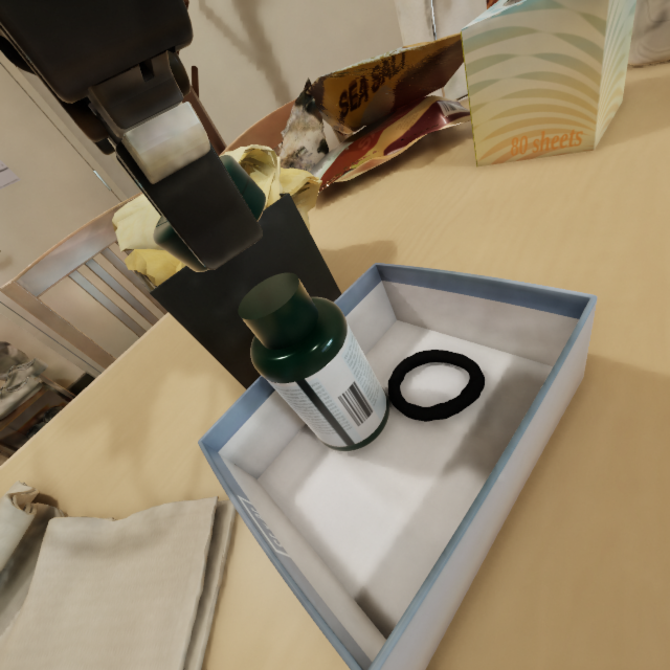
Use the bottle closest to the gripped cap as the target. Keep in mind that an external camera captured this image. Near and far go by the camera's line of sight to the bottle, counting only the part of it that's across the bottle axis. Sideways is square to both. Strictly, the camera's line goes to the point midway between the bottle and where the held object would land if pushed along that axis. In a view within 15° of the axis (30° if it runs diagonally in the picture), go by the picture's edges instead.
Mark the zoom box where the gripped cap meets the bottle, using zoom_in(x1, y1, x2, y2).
zoom_in(110, 130, 350, 370)
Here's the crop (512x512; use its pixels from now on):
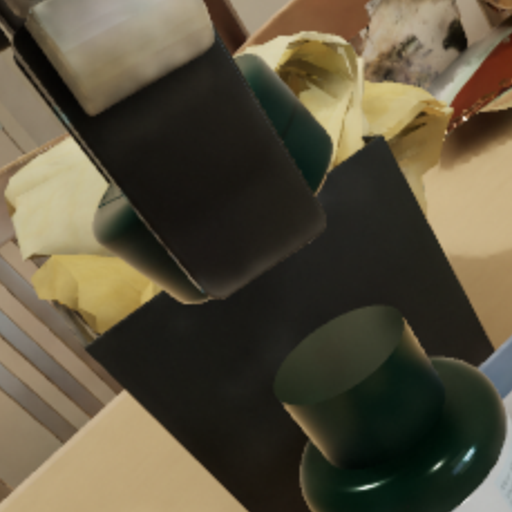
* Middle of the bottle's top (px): (338,352)
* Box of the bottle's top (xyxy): [273, 304, 404, 405]
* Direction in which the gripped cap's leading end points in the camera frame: [0.57, 0.50, 0.65]
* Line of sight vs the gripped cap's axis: 74.2 deg
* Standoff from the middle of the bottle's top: 31.3 mm
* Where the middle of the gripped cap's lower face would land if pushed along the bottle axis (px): (345,350)
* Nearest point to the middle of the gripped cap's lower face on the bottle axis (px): (245,221)
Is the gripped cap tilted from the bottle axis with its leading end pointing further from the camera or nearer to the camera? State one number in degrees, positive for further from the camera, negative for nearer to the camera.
+1.9
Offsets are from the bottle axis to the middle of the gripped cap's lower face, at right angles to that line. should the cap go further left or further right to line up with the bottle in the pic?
further left
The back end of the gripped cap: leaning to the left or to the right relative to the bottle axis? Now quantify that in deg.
Left, 13.9 deg
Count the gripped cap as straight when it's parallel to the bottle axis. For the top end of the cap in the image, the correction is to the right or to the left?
right
